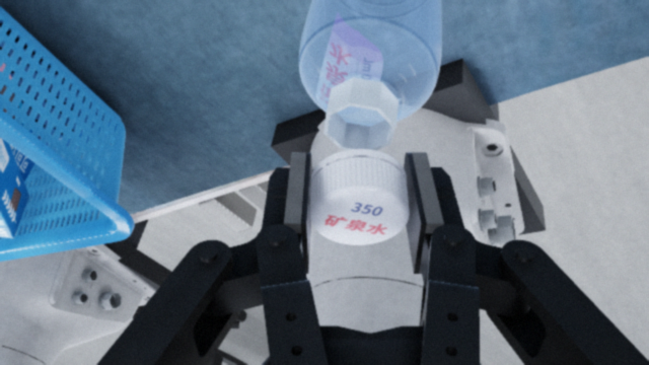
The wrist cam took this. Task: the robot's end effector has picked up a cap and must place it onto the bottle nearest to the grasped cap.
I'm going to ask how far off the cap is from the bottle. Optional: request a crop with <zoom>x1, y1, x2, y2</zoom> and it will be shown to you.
<zoom>260, 80, 450, 270</zoom>
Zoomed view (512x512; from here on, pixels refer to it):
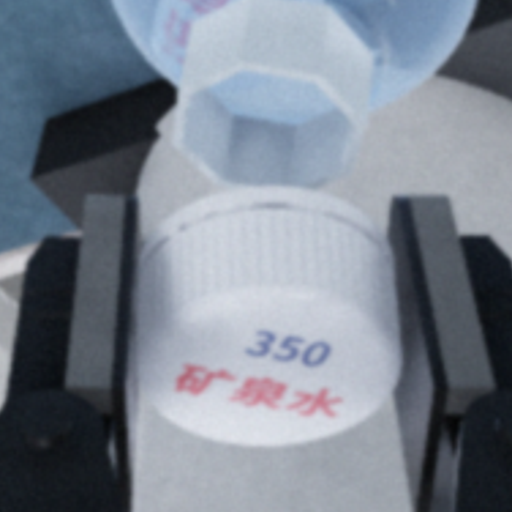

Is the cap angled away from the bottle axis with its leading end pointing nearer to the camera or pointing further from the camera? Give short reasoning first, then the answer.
Leading end at [264, 270]
10 mm back along its center line: [267, 333]
If it were straight, that would be at [256, 334]
The difference has a component of 2.5 px nearer to the camera
At about 4.5 px/mm, that's 2.5 / 4.5 = 0.6 mm
Its rear end leans asin(0.6 / 10) = 3° that way, so its leading end points further from the camera
Answer: Further

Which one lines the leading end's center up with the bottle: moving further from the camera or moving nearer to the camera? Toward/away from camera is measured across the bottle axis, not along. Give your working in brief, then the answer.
Leading end at [264, 270], bottle at [267, 133]
Gap along the axis ≈ 21.7 mm
Pushed straight on, it lands at [281, 145]
Its miss has a component of 9.0 px further from the camera
Scale that way ≈ 4.88 px/mm
Offset = 9.0 / 4.88 = 1.8 mm
Answer: Nearer

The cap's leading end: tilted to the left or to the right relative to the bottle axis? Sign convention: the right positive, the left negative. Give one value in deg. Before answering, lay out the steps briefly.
Leading end at [264, 270]
10 mm back along its center line: [267, 333]
If it were straight, that would be at [256, 334]
The difference has a component of 11.0 px to the right
At about 8.01 px/mm, that's 11.0 / 8.01 = 1.4 mm
Its rear end leans asin(1.4 / 10) = 8° that way, so its leading end points to the left
Answer: -8
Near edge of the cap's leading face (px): [276, 183]
